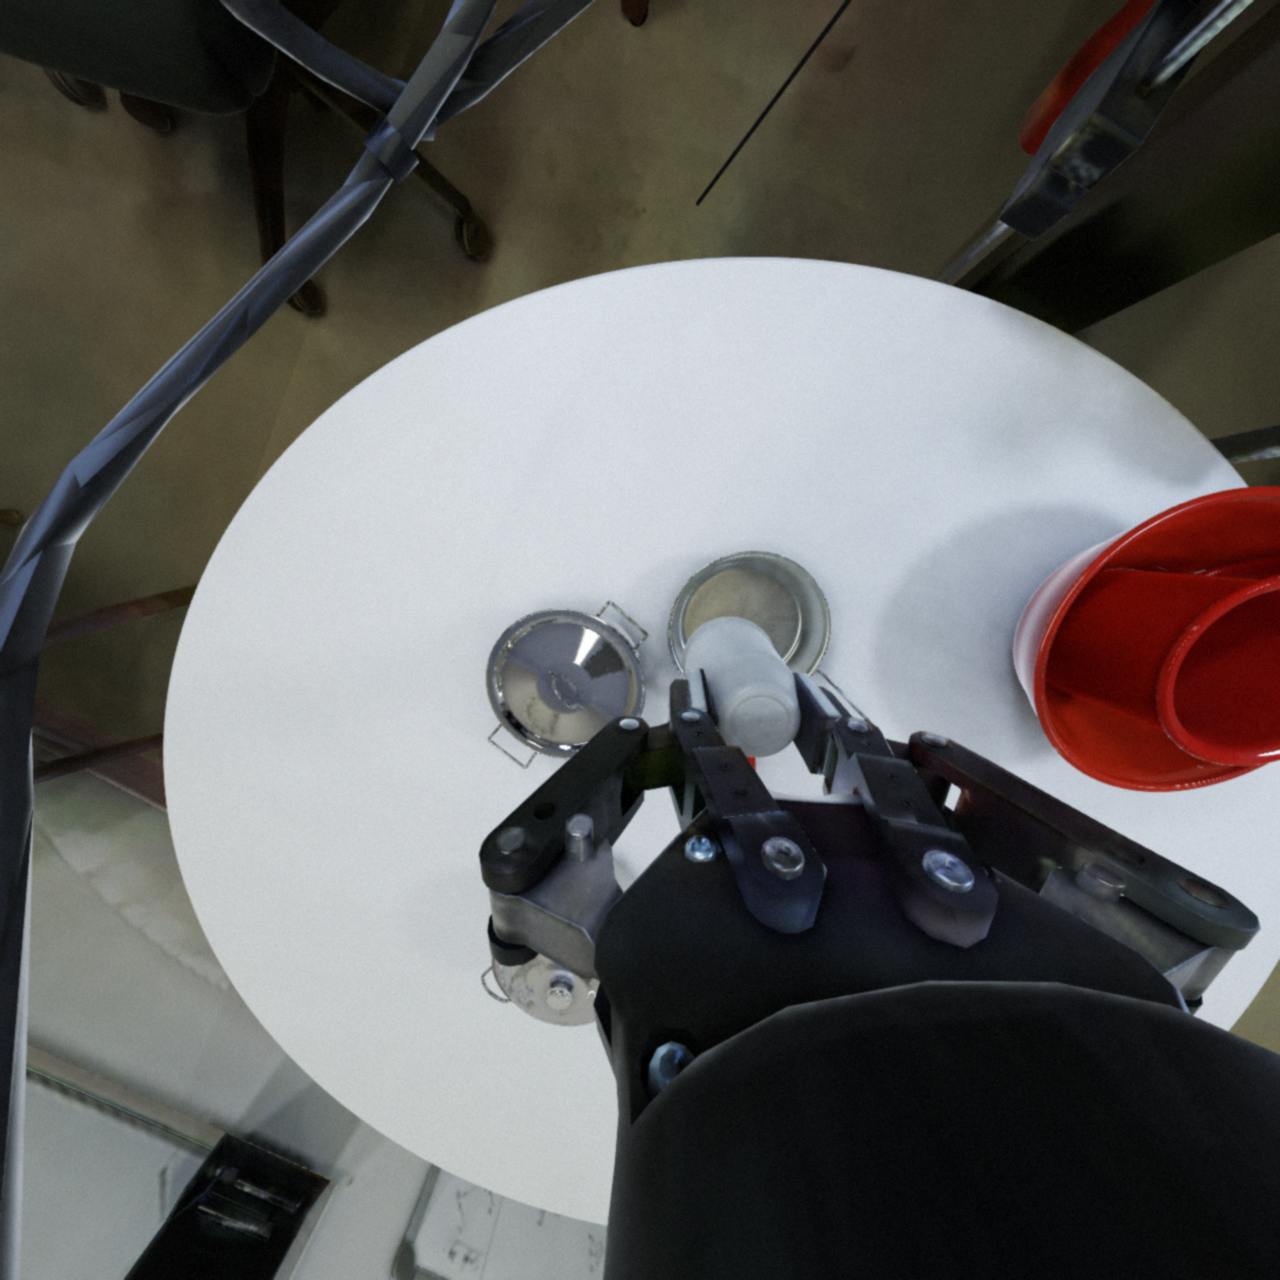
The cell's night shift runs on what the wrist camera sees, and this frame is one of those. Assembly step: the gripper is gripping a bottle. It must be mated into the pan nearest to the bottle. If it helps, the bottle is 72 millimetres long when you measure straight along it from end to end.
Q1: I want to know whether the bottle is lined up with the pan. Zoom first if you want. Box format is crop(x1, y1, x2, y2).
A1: crop(520, 400, 940, 820)
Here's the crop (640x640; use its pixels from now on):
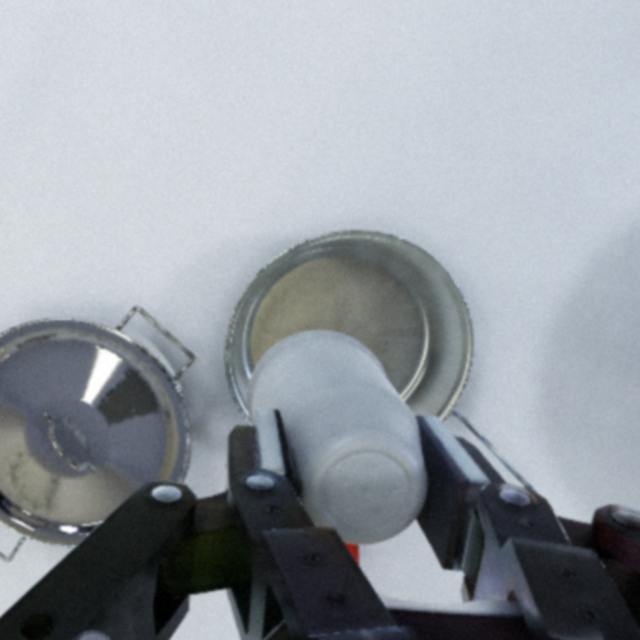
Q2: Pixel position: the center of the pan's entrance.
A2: (347, 355)
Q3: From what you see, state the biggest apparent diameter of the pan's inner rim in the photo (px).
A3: 240 px
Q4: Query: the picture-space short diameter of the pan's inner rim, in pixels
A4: 223 px
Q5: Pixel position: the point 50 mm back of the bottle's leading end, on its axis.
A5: (346, 455)
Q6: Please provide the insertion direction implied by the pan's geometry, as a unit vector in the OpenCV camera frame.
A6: [0.05, -0.26, 0.97]
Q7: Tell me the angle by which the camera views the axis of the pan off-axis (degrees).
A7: 18 degrees
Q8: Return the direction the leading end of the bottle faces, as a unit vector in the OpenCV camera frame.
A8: [0.06, -0.24, 0.97]
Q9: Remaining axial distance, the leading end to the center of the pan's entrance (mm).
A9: 49 mm
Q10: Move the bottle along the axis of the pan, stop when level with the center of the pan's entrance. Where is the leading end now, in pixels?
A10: (297, 360)
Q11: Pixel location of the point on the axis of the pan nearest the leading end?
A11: (378, 391)
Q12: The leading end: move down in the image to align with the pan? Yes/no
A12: No
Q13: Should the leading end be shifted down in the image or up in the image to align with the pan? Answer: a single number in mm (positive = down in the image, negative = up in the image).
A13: -2
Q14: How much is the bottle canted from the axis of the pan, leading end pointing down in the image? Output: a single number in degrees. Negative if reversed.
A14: 1
